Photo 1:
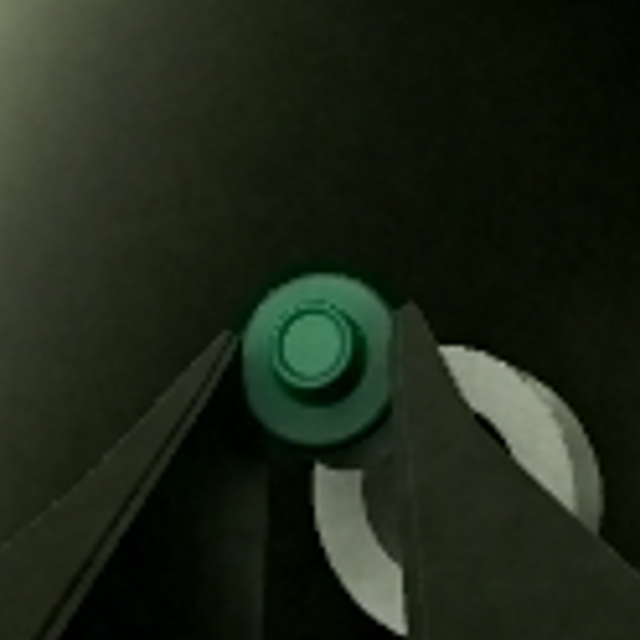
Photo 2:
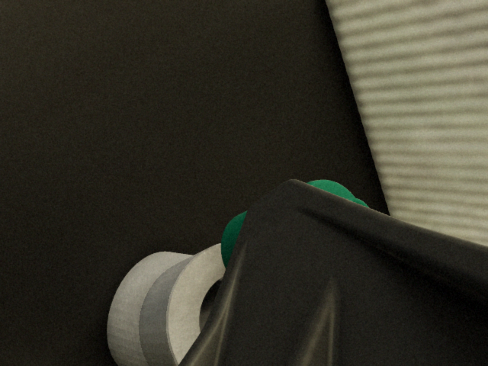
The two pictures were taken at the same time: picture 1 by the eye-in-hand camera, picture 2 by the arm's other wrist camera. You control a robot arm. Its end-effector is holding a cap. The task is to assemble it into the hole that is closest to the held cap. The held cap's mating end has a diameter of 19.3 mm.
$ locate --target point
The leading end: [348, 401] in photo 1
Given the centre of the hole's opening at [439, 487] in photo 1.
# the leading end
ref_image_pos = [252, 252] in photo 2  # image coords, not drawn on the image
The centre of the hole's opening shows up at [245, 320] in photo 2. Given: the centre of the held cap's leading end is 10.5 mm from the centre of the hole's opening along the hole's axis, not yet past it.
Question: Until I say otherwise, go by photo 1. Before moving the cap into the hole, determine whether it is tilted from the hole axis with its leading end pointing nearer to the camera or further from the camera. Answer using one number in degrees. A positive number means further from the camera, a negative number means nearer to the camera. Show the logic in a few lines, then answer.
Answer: Leading end at [348, 401]
20 mm back along its center line: [322, 362]
If it were straight, that would be at [292, 389]
The difference has a component of 25.5 px nearer to the camera
At about 8.09 px/mm, that's 25.5 / 8.09 = 3.2 mm
Its rear end leans asin(3.2 / 20) = 9° that way, so its leading end points further from the camera
Answer: 9
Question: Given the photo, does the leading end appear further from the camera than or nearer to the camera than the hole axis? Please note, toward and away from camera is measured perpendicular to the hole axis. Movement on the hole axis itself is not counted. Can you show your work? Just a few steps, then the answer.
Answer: Photo 1: leading end at [348, 401], hole at [439, 487]
Photo 2: leading end at [252, 252], hole at [245, 320]
Let g be the gap along the axis, d the offset away from photo 1's camera, and s the offset downward in photo 1
s ≈ -9.2 mm
In photo 1 it looks 11.2 mm out along the axis: 0.25 g + 0.96 d + 0.12 s = 11.2
In photo 2 it looks 3.3 mm out along the axis: 0.4 g - 0.67 d - 0.63 s = 3.3
Solving: g = 10.6 mm, d = 10.1 mm
Answer: Further
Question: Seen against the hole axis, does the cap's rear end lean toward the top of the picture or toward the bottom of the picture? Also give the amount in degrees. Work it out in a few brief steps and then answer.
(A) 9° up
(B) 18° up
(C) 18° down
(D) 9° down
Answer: Leading end at [348, 401]
20 mm back along its center line: [322, 362]
If it were straight, that would be at [292, 389]
The difference has a component of 29.9 px toward the top of the picture
At about 9.26 px/mm, that's 29.9 / 9.26 = 3.2 mm
Its rear end leans asin(3.2 / 20) = 9° that way, so its leading end points toward the bottom of the picture
Answer: A
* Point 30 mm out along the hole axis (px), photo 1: [371, 489]
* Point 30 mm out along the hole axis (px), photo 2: [313, 311]
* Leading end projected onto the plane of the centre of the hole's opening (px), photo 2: [234, 259]
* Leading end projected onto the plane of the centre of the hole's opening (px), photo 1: [372, 406]
